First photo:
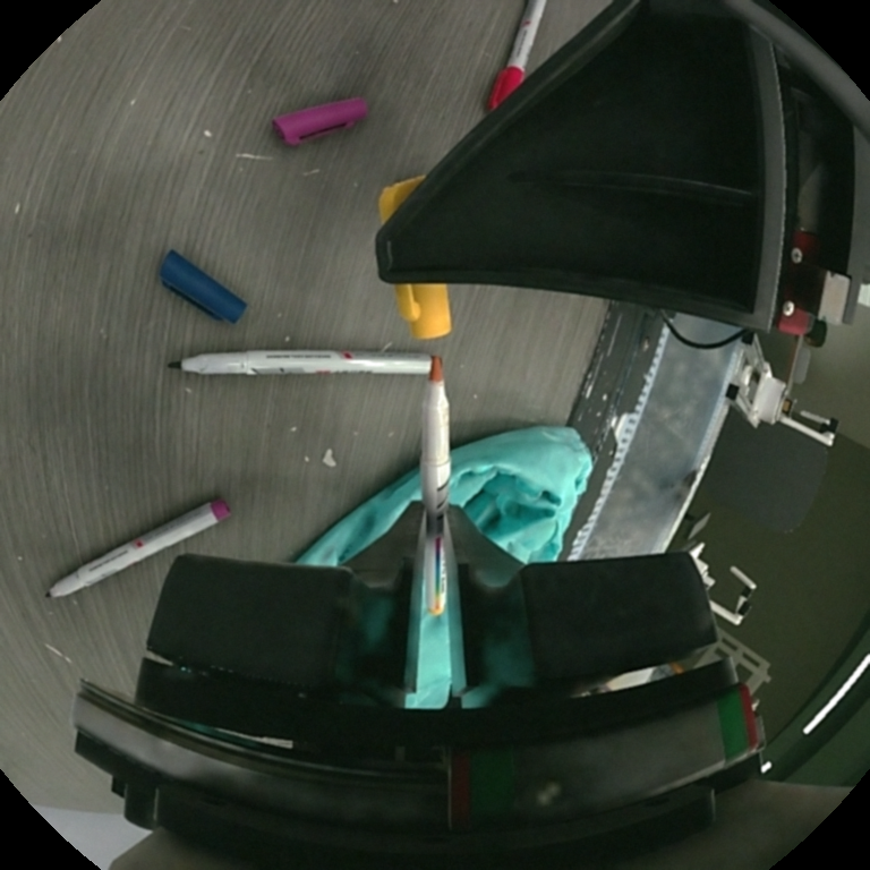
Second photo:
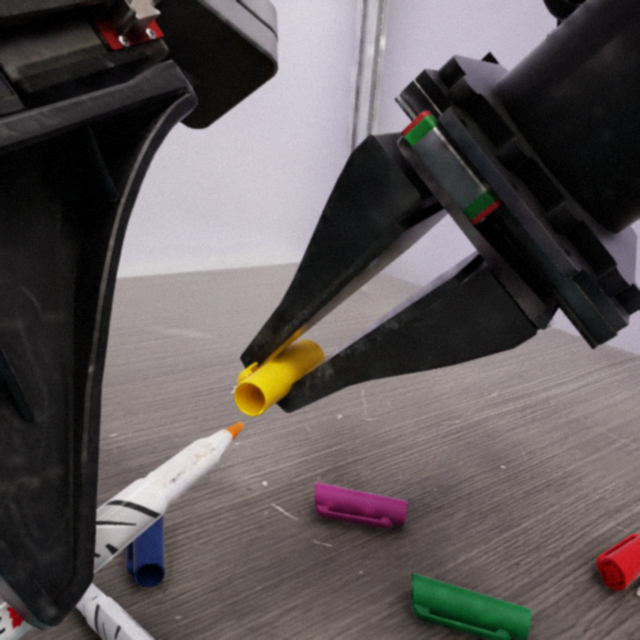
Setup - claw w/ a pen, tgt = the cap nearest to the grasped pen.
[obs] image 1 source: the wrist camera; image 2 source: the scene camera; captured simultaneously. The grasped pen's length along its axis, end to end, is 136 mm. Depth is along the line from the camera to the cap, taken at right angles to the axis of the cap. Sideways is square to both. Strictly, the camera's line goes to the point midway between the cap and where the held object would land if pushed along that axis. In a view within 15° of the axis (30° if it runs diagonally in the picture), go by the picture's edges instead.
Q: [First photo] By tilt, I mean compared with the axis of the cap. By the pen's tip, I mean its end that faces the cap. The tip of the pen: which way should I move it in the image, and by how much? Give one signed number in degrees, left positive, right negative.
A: 7.8°
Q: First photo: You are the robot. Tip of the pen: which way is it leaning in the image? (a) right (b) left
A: a
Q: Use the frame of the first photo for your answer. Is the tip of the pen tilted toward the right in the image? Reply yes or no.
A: yes
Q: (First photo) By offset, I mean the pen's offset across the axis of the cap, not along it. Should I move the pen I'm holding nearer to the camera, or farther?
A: I should move it nearer.
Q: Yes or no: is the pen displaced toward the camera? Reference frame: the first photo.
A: No
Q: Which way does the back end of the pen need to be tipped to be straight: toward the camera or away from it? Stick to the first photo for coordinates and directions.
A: The back end needs to be tipped toward the camera.
